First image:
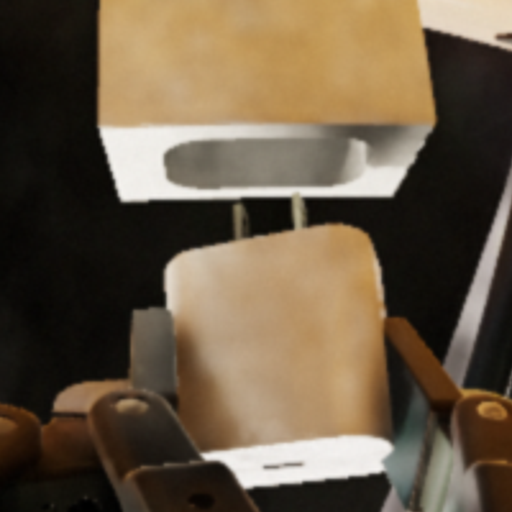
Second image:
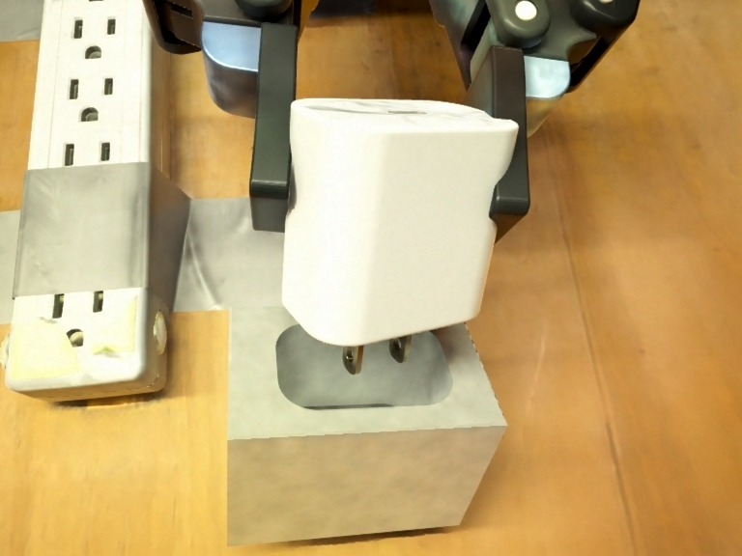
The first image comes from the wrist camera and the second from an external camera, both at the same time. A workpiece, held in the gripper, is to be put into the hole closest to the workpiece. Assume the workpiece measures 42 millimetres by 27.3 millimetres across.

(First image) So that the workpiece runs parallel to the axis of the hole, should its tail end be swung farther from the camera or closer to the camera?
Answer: farther
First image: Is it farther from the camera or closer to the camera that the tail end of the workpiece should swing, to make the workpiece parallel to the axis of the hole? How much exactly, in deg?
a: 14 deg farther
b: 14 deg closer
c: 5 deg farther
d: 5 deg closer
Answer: a
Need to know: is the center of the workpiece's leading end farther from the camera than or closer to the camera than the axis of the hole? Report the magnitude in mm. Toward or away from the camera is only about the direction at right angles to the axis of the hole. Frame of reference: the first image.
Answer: 6.4 mm farther
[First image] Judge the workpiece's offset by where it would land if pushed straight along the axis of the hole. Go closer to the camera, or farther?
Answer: Closer.
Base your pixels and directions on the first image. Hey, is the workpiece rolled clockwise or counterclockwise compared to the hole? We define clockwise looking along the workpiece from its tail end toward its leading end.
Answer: counterclockwise
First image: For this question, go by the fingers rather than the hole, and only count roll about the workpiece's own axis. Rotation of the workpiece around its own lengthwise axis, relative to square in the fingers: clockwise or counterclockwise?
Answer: counterclockwise
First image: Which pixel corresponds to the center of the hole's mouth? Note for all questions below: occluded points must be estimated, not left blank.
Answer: (267, 164)
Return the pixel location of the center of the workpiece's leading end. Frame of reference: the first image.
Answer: (269, 201)
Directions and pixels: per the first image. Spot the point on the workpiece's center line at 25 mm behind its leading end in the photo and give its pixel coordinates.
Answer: (276, 307)
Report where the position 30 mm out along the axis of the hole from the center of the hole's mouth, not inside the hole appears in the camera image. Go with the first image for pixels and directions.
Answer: (274, 305)
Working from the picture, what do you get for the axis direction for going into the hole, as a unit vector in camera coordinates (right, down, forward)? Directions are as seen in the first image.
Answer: [-0.01, -0.99, 0.15]
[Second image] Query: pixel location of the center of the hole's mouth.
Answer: (364, 361)
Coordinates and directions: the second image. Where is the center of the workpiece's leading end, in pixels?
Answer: (374, 365)
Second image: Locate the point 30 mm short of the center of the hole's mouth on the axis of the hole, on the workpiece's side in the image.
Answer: (384, 266)
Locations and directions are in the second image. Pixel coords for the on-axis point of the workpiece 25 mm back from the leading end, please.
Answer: (387, 267)
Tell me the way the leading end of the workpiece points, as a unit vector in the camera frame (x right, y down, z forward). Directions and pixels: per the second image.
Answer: [-0.11, 0.90, 0.43]
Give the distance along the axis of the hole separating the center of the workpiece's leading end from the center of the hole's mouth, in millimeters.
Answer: 6.0
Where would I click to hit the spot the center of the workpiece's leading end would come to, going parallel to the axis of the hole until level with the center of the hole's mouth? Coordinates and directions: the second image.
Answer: (370, 381)
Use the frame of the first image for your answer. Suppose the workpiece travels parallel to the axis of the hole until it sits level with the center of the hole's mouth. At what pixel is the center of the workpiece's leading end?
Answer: (267, 175)
